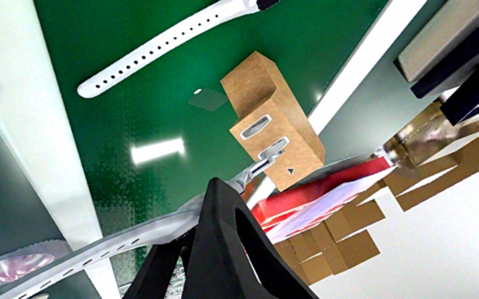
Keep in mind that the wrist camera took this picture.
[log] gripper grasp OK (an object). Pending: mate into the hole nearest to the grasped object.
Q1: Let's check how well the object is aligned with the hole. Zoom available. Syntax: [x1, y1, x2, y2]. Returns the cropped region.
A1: [190, 120, 330, 260]
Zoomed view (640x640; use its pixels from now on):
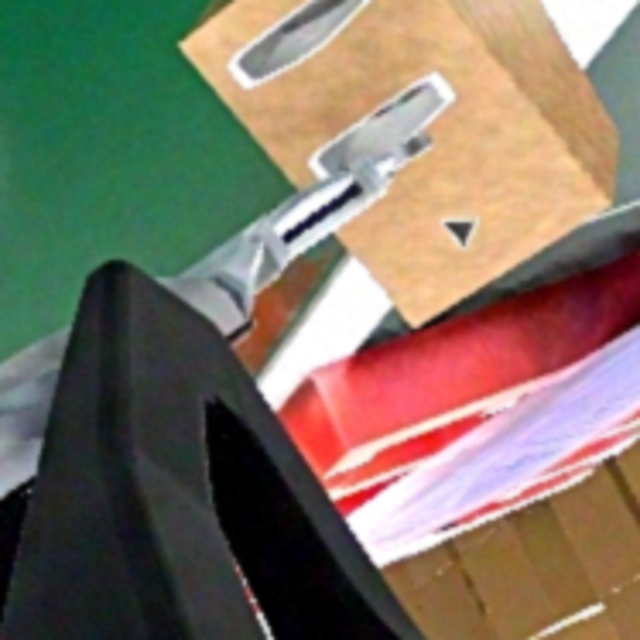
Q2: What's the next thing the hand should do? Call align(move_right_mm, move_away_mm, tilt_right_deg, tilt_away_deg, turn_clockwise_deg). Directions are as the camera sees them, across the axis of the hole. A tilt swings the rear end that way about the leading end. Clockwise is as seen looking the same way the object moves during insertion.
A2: align(-2.3, -2.2, 10, 12, 0)
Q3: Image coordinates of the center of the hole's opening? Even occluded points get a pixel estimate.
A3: (382, 133)
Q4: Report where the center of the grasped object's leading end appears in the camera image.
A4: (381, 173)
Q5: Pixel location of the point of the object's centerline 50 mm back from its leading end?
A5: (289, 227)
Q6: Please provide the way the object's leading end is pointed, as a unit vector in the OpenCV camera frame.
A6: [0.32, -0.12, 0.94]
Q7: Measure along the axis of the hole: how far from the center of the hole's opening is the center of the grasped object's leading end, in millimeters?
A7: 10 mm
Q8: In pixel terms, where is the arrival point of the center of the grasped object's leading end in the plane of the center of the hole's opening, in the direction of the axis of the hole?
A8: (390, 150)
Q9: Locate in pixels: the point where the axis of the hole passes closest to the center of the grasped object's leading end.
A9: (372, 156)
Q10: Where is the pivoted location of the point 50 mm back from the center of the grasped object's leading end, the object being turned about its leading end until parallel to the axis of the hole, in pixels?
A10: (321, 321)
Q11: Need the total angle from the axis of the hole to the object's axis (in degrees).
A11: 15 degrees
